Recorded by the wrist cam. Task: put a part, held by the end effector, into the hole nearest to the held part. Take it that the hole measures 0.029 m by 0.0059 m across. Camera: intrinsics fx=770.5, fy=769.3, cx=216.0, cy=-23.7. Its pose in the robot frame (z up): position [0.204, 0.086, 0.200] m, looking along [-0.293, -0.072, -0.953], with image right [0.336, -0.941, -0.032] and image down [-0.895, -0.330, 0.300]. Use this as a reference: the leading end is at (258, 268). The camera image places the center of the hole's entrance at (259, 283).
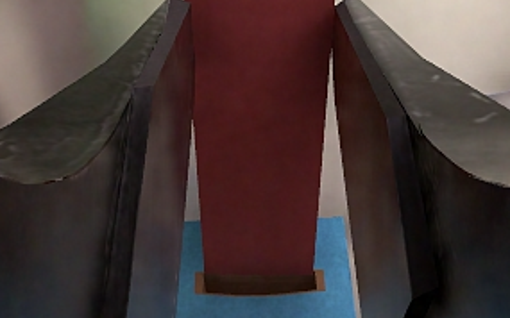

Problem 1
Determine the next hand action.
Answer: Swing the part's tail end 7° closer to the camera, pivoting on its leading end. Shift the part 2.1 mm closer to the camera. Then guide it straight in.
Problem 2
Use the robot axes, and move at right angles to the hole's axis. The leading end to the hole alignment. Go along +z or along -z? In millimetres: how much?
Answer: +z, 1.8 mm
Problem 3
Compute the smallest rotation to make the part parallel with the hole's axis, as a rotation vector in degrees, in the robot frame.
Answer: [2, -7, 1]
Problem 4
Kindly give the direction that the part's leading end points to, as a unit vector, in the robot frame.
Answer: [-0.88, -0.35, -0.32]
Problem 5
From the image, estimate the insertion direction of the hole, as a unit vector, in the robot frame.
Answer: [-0.83, -0.35, -0.43]
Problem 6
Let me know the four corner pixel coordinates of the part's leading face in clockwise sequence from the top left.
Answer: (205, 260), (312, 261), (313, 275), (204, 274)
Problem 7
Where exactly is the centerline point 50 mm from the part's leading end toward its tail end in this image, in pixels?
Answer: (256, 132)
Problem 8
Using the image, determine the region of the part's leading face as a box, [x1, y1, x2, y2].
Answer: [204, 260, 313, 275]
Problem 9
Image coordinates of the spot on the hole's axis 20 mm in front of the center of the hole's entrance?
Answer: (257, 245)
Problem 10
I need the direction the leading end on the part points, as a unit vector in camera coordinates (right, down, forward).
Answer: [0.04, 0.81, 0.59]
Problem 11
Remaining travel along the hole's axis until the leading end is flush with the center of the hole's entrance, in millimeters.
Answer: 4.2 mm
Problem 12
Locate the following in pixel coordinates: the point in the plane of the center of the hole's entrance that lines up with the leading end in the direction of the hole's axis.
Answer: (258, 275)
